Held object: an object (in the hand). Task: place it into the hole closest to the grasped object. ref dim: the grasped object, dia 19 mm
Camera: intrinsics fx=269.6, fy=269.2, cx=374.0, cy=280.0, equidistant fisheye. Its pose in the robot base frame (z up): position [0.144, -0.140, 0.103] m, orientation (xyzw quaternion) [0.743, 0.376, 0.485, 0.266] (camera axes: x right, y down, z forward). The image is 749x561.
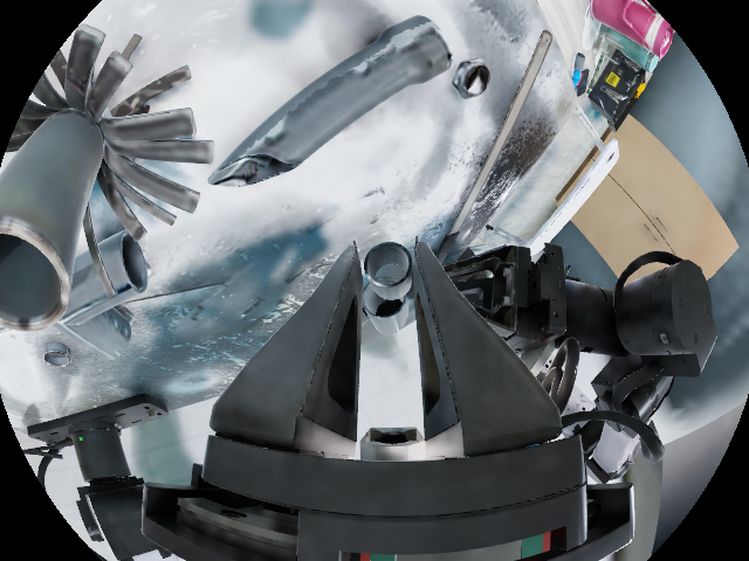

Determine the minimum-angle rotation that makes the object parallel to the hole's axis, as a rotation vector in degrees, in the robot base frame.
[-1, -6, -3]
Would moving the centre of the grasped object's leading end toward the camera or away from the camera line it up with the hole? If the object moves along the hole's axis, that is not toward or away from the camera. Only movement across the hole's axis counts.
away
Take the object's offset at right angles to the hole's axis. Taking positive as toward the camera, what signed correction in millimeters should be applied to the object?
-6.7 mm
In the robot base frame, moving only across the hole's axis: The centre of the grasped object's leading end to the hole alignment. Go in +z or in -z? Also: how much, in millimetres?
-z, 8.4 mm
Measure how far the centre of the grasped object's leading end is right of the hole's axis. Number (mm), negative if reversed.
6.4
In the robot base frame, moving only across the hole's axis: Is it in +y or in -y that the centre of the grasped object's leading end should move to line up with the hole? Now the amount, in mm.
-y, 3.7 mm
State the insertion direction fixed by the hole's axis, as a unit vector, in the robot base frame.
[0.99, -0.14, 0.01]
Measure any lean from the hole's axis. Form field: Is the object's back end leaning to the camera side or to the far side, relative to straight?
The back end leans 7° to the camera side.
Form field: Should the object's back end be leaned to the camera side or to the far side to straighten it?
The back end should be leaned 7° to the far side.
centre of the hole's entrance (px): [383, 297]
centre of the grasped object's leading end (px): [391, 280]
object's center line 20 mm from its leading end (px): [388, 266]
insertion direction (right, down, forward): [0.13, 0.39, 0.91]
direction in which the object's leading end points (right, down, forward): [0.13, 0.27, 0.95]
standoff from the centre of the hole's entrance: 37.6 mm
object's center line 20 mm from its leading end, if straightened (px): [388, 261]
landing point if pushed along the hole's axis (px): [396, 304]
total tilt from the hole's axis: 7°
